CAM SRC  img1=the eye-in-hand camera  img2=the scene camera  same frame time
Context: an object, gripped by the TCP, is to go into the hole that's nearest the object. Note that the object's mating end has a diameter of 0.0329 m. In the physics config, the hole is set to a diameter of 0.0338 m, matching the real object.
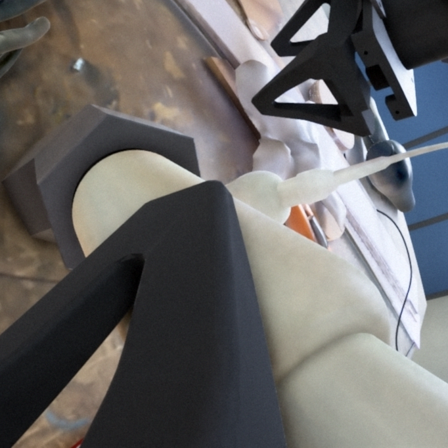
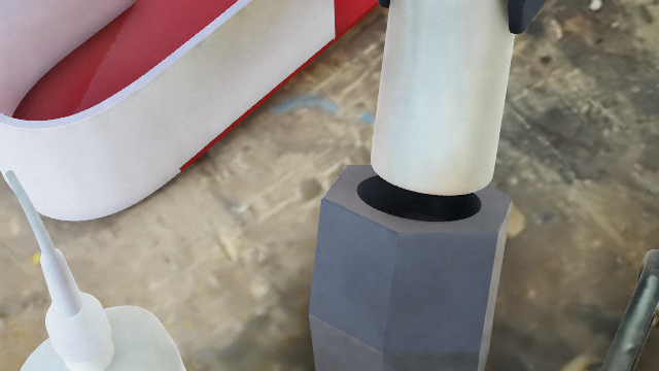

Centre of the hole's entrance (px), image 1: (129, 205)
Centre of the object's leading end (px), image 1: (131, 208)
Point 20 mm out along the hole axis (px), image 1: (150, 231)
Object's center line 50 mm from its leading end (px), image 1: (216, 301)
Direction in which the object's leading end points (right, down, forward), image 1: [-0.38, -0.14, 0.91]
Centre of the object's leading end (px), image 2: (430, 173)
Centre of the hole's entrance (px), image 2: (419, 196)
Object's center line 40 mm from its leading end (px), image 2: (450, 30)
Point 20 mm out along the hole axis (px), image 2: (428, 127)
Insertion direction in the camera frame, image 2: [-0.11, 0.92, 0.37]
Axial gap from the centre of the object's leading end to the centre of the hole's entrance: 7.2 mm
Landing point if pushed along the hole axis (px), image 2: (427, 198)
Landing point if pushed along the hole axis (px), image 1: (124, 199)
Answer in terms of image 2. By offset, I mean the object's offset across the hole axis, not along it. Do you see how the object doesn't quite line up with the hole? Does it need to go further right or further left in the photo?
It needs to go further left.
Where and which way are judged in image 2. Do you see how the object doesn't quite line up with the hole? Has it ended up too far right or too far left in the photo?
It's ended up too far right.
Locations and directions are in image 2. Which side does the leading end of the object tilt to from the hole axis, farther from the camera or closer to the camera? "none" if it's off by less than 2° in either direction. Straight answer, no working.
none
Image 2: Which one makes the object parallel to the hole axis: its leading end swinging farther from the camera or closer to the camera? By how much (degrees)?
Closer, 1°
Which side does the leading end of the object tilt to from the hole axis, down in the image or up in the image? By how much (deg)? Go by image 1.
Down, 1°
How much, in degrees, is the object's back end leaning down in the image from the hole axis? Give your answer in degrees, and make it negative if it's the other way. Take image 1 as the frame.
-1
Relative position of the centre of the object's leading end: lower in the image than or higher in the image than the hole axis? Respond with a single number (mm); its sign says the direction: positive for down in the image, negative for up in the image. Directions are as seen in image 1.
-1.8
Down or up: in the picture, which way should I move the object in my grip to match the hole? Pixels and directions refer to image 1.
down
